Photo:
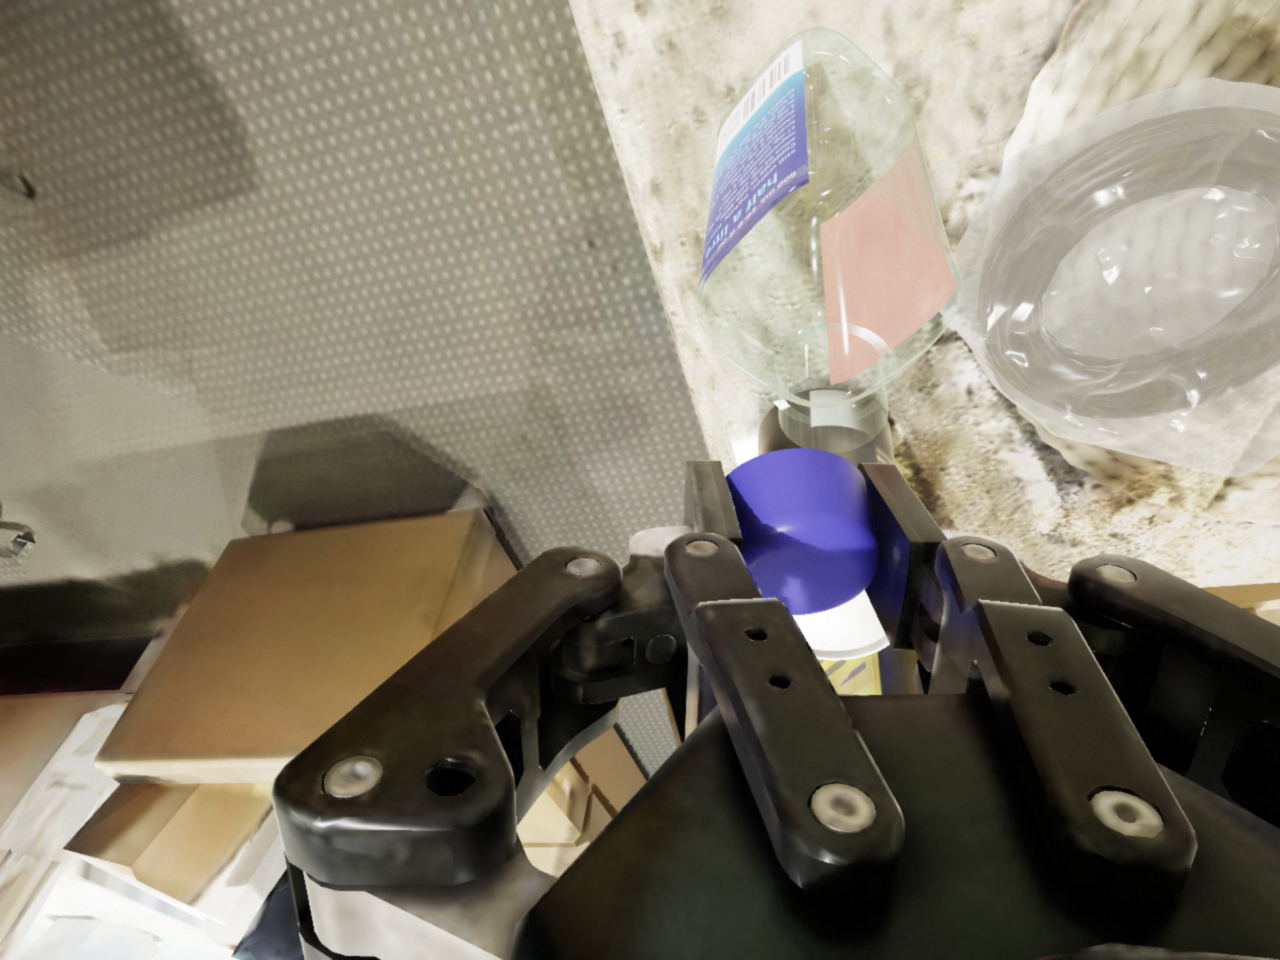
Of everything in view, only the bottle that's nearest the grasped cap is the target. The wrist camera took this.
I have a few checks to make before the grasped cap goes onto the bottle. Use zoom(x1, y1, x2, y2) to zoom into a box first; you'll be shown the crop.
zoom(590, 270, 990, 670)
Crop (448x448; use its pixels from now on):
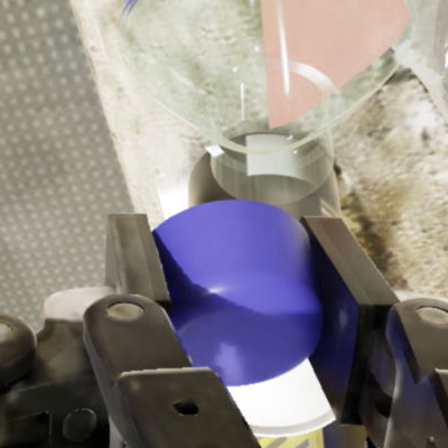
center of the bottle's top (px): [272, 162]
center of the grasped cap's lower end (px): [223, 257]
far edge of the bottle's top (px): [272, 205]
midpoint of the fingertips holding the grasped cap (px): [218, 261]
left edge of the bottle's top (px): [210, 165]
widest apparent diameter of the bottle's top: 124 px
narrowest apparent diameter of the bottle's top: 91 px
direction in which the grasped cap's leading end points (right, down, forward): [0.00, -0.74, 0.67]
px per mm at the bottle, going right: 4.9
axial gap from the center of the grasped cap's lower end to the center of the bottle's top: 33.5 mm
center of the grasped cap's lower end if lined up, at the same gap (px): [279, 279]
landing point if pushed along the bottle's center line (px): [222, 141]

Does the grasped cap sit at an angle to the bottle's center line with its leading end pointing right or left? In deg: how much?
left, 6.2°

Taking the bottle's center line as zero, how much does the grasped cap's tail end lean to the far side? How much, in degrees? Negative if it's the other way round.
3.1

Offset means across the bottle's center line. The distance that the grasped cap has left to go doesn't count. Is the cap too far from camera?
No
